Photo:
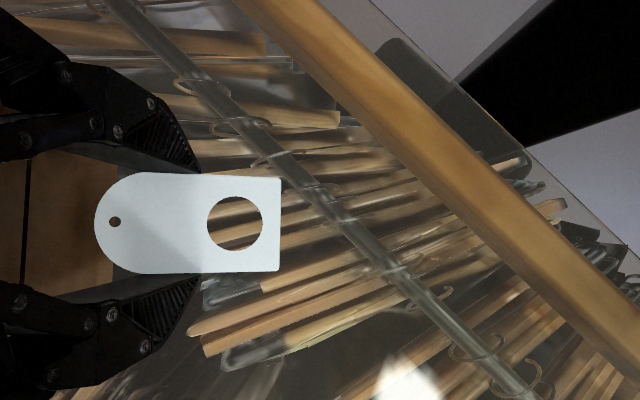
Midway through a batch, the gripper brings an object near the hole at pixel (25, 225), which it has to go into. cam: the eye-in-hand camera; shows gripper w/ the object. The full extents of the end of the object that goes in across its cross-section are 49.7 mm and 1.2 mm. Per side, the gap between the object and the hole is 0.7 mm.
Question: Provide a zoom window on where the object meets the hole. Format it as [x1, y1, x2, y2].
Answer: [0, 20, 380, 400]
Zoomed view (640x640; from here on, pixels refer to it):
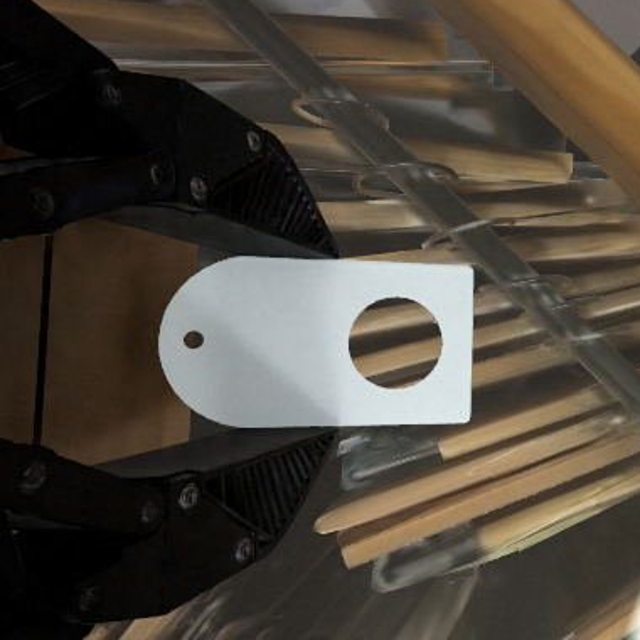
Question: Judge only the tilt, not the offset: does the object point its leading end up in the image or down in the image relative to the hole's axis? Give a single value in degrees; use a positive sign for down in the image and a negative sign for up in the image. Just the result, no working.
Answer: 0
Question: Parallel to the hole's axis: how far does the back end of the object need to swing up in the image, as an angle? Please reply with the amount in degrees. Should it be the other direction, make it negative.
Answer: 0
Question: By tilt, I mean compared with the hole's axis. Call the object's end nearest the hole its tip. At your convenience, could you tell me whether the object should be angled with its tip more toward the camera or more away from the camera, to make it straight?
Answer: Away
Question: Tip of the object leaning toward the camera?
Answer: Yes
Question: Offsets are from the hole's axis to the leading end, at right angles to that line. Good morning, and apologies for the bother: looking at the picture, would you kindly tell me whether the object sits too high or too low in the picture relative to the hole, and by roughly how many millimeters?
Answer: Too high, by 2.1 mm
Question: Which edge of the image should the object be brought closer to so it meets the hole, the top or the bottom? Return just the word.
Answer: bottom
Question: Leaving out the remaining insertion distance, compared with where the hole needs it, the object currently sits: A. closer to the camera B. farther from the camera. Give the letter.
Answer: B
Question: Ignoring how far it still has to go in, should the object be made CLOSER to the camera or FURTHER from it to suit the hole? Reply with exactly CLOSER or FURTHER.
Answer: CLOSER
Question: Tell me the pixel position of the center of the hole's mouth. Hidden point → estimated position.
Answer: x=42, y=346
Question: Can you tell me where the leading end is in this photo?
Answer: x=159, y=339
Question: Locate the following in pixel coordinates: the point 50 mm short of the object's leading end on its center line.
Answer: x=346, y=342
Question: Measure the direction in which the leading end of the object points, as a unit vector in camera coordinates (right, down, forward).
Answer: [-0.96, -0.03, -0.29]
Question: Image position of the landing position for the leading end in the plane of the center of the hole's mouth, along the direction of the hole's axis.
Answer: x=126, y=339
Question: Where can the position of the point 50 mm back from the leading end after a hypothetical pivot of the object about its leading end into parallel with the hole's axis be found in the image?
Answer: x=341, y=341
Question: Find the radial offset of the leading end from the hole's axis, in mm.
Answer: 32.7 mm
